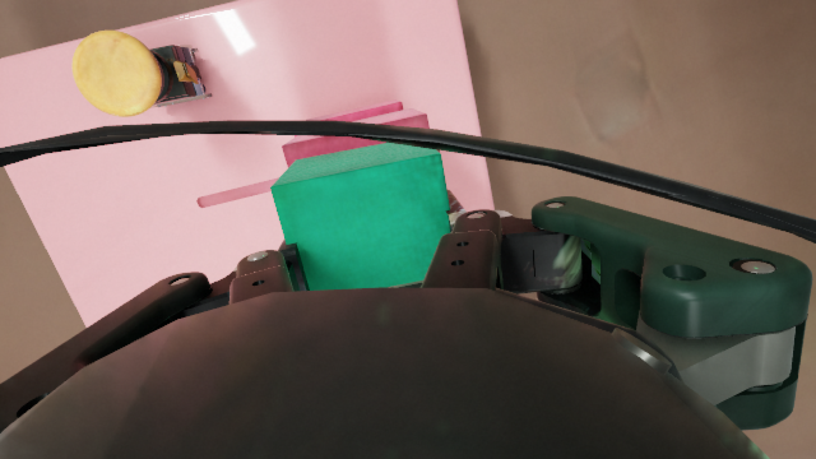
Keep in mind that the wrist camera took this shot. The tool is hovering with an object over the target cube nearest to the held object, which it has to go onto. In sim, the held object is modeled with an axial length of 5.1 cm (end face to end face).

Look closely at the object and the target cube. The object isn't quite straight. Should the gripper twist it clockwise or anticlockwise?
anticlockwise
